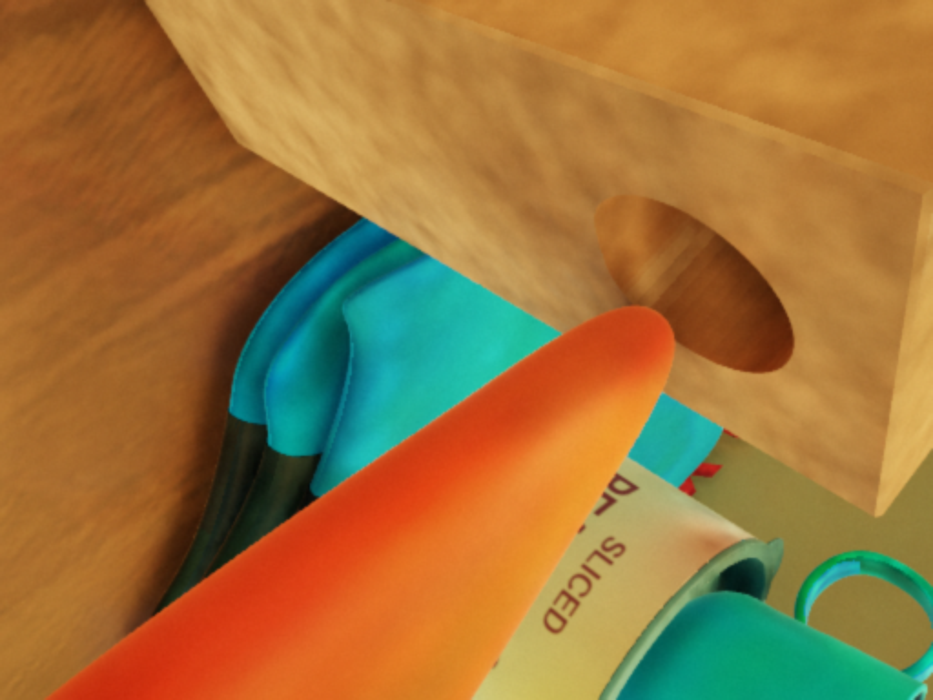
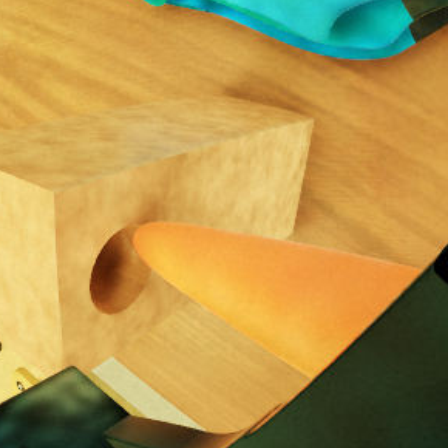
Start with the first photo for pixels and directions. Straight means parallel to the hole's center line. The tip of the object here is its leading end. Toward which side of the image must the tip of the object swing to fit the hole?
Left

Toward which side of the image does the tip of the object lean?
Right

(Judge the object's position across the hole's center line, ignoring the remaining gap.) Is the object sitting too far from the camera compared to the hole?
Yes
